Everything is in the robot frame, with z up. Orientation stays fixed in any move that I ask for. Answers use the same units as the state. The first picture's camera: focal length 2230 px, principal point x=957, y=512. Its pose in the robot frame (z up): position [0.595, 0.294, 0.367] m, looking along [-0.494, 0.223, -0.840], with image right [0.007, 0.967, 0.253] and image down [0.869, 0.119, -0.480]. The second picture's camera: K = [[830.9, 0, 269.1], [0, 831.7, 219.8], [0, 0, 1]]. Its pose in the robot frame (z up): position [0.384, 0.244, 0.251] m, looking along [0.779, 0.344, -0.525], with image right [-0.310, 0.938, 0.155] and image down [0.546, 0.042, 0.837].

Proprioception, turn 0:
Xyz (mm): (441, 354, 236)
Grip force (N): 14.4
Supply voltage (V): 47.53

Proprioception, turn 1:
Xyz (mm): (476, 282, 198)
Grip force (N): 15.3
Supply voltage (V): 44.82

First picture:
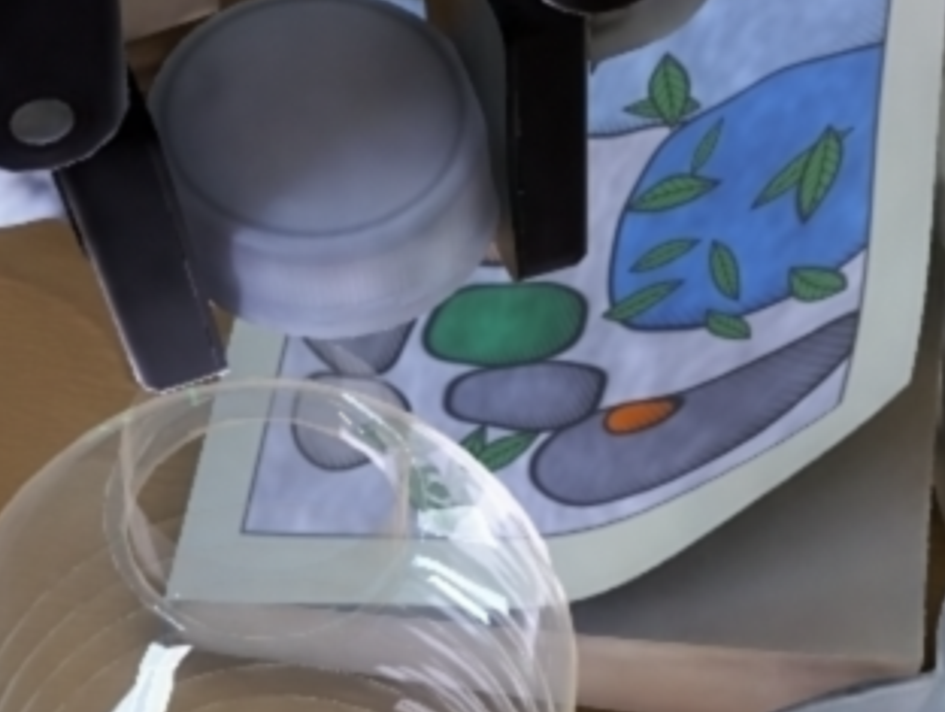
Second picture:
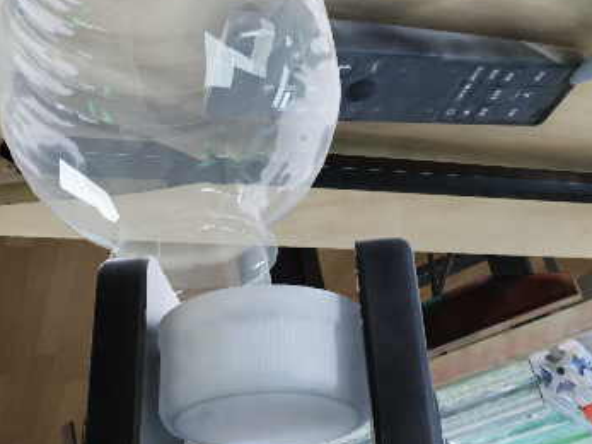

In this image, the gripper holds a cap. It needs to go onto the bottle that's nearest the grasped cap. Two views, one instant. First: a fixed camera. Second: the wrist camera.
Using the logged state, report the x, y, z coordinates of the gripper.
(476, 282, 198)
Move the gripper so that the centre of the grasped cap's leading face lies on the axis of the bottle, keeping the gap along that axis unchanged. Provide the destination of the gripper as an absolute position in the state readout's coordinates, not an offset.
(495, 279, 198)
